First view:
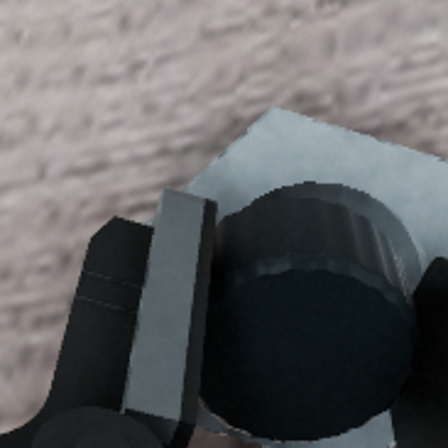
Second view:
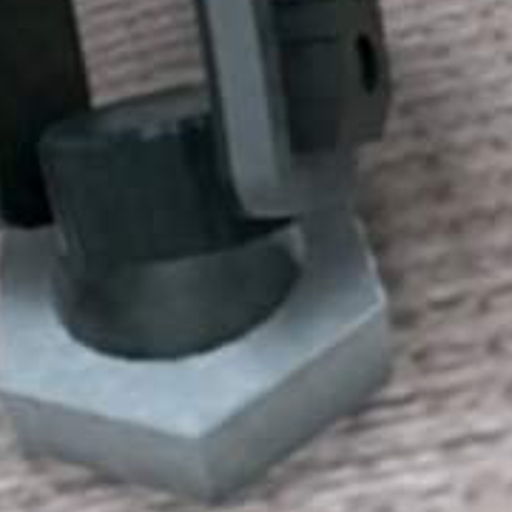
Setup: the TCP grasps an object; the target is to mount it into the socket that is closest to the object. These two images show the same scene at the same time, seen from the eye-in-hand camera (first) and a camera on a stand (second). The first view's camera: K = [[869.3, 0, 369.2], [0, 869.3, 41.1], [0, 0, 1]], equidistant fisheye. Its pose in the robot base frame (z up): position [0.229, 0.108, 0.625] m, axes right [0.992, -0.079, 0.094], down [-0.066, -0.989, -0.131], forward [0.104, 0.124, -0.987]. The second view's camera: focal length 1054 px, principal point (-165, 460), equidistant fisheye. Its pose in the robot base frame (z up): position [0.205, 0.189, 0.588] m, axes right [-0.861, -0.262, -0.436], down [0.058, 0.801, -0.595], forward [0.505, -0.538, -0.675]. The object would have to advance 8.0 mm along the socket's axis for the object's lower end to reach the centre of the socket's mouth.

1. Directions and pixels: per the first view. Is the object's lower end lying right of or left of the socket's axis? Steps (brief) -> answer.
Leading end at (293, 295), socket at (317, 297)
Gap along the axis ≈ 8.0 mm
Pushed straight in, it lands at (292, 286)
Its miss has a component of 24.6 px left
Scale that way ≈ 6.72 px/mm
Offset = 24.6 / 6.72 = 3.7 mm
Answer: Left
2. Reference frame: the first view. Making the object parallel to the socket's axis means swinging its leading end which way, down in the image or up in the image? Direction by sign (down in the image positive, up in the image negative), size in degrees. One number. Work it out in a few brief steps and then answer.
Leading end at (293, 295)
10 mm back along its center line: (298, 337)
If it were straight, that would be at (293, 307)
The difference has a component of 31.7 px down in the image
At about 7.5 px/mm, that's 31.7 / 7.5 = 4.2 mm
Its rear end leans asin(4.2 / 10) = 25° that way, so its leading end points up in the image
Answer: 25
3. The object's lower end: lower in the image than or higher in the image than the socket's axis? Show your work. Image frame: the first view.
Leading end at (293, 295), socket at (317, 297)
Gap along the axis ≈ 8.0 mm
Pushed straight in, it lands at (292, 286)
Its miss has a component of 10.2 px up in the image
Scale that way ≈ 6.56 px/mm
Offset = 10.2 / 6.56 = 1.6 mm
Answer: Higher
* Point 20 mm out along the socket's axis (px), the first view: (322, 322)
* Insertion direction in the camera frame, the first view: [-0.09, 0.13, 0.99]
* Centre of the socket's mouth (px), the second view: (174, 263)
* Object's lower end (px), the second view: (185, 223)
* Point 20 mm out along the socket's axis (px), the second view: (134, 142)
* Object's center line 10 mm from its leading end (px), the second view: (168, 146)
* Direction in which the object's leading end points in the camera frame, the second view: [0.30, 0.88, 0.37]
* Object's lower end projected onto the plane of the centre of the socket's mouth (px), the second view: (199, 269)
